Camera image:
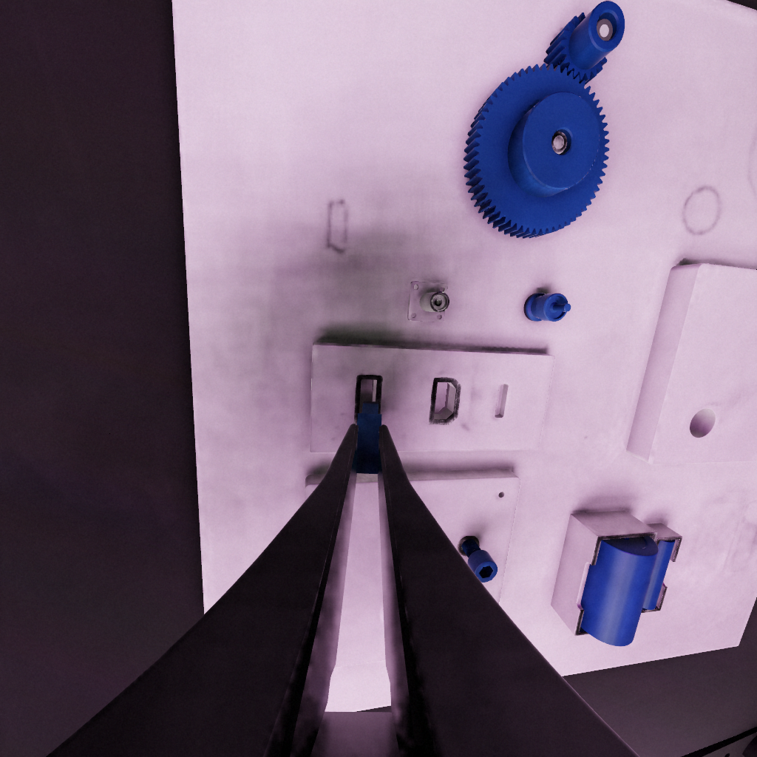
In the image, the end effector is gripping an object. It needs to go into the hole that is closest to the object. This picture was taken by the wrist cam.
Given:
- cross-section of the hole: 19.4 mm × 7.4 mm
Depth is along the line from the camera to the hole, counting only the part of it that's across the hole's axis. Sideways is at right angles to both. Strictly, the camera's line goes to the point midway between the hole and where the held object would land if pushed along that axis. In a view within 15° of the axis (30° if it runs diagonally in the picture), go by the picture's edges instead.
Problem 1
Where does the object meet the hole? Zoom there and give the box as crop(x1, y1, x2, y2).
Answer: crop(300, 350, 430, 480)
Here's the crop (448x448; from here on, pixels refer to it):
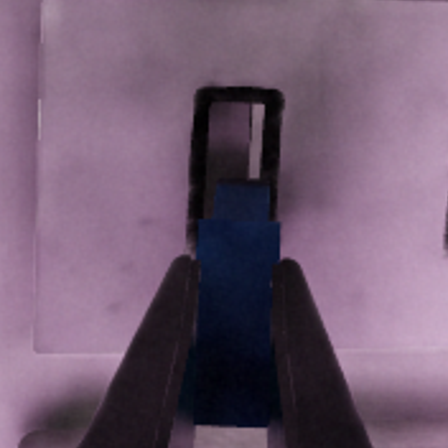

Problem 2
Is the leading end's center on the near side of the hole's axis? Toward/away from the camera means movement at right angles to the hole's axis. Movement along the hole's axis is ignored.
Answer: no

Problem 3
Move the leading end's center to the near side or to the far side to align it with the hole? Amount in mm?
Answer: near side, 5 mm

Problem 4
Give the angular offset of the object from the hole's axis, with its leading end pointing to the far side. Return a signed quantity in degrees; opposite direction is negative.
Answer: -8

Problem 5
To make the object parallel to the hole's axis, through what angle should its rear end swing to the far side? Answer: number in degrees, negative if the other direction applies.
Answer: -8

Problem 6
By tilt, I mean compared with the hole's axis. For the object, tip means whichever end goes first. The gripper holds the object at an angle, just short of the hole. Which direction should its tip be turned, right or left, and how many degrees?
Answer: Left, 16 degrees

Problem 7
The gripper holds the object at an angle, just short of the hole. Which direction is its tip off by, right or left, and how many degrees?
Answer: Right, 16 degrees

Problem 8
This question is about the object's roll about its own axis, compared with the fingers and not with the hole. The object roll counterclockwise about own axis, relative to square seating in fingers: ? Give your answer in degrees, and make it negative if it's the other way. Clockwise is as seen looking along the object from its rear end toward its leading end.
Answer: 0

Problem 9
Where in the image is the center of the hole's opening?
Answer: (233, 174)

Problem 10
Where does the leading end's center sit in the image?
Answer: (241, 242)

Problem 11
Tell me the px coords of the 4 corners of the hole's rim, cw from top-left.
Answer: (209, 101), (266, 102), (256, 245), (201, 244)

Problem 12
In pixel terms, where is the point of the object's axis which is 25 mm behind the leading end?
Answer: (232, 380)

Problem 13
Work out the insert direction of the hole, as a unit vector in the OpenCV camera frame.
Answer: [-0.18, -0.22, 0.96]

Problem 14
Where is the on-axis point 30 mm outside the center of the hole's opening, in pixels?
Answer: (276, 255)

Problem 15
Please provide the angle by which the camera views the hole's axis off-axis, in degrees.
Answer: 19°

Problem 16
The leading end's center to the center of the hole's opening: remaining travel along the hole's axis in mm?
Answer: 10 mm

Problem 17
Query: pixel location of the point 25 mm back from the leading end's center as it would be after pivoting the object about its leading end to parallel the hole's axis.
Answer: (280, 326)

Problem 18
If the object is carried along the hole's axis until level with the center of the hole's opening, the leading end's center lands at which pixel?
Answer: (229, 216)
